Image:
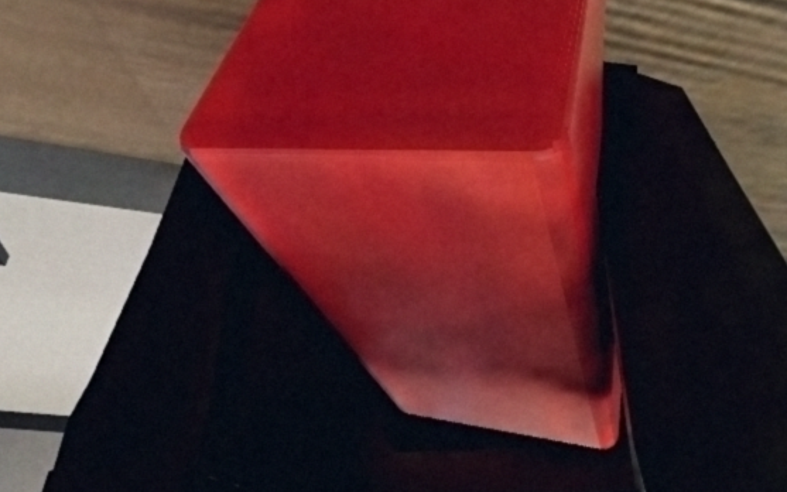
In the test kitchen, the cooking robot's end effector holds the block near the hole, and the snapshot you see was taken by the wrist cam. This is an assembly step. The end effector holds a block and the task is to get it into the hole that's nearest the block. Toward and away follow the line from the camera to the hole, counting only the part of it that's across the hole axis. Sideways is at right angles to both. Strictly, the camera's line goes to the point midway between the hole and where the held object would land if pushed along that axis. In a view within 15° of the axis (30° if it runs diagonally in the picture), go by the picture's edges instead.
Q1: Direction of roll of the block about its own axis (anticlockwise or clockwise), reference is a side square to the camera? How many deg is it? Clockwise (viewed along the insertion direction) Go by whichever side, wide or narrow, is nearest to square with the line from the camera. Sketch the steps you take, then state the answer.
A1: Across its leading end, its midline runs from [420, 320] to [624, 345]
Square to the camera, that would run from [420, 368] to [613, 295]
So it's rolled about 29° clockwise
Answer: clockwise, 29 degrees

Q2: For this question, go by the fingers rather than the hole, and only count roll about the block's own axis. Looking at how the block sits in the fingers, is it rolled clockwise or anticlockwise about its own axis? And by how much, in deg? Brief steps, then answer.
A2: Across its leading end, its midline runs from [420, 320] to [624, 345]
Square in the fingers, that would run from [417, 341] to [622, 322]
So it's rolled about 13° clockwise
Answer: clockwise, 13 degrees

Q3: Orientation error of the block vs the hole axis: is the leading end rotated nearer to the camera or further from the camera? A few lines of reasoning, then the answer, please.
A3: Leading end at [516, 332]
50 mm back along its center line: [425, 101]
If it were straight, that would be at [423, 144]
The difference has a component of 37.9 px further from the camera
At about 8.45 px/mm, that's 37.9 / 8.45 = 4.5 mm
Its back end leans asin(4.5 / 50) = 5° that way, so its leading end points nearer to the camera
Answer: nearer

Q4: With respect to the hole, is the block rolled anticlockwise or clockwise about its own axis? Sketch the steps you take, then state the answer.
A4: Across its leading end, its midline runs from [420, 320] to [624, 345]
Matched to the hole, that would run from [417, 340] to [622, 322]
So it's rolled about 13° clockwise
Answer: clockwise
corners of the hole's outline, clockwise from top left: [389, 263], [575, 241], [606, 443], [382, 453]
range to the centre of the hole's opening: 10.0 cm
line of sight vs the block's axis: 26 degrees
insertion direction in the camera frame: [0.29, 0.54, 0.79]
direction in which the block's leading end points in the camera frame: [0.29, 0.62, 0.73]
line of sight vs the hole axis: 21 degrees
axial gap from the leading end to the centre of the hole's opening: 1.5 mm
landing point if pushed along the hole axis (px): [517, 335]
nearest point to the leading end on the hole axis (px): [481, 338]
